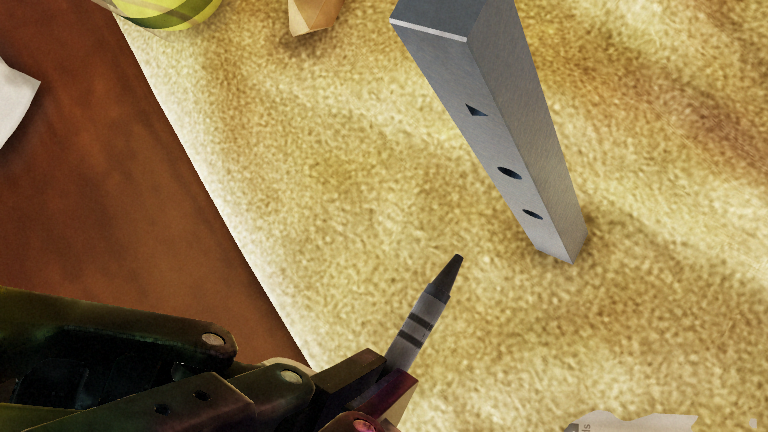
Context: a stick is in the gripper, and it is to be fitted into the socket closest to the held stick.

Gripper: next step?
Swing the stick's rear end 4 degrees right and 4 degrees to the far side, pivoting on its leading end. Shift the stick 2 mm right and 1 mm to the near side. Then slide it straight in.
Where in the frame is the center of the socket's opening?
(509, 173)
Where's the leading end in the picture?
(460, 254)
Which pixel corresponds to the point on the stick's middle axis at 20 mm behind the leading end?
(425, 313)
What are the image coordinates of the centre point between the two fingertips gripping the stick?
(379, 395)
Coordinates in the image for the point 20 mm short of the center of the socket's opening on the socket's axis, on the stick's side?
(479, 233)
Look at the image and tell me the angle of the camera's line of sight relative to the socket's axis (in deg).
75 degrees
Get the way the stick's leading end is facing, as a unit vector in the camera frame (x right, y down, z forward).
[0.52, -0.84, 0.16]
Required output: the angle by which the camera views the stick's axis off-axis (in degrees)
80 degrees
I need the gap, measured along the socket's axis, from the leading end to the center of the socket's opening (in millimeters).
28 mm
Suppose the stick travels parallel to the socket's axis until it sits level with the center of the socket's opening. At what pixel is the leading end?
(502, 170)
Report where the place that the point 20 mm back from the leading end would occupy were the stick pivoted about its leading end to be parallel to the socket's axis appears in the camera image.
(429, 316)
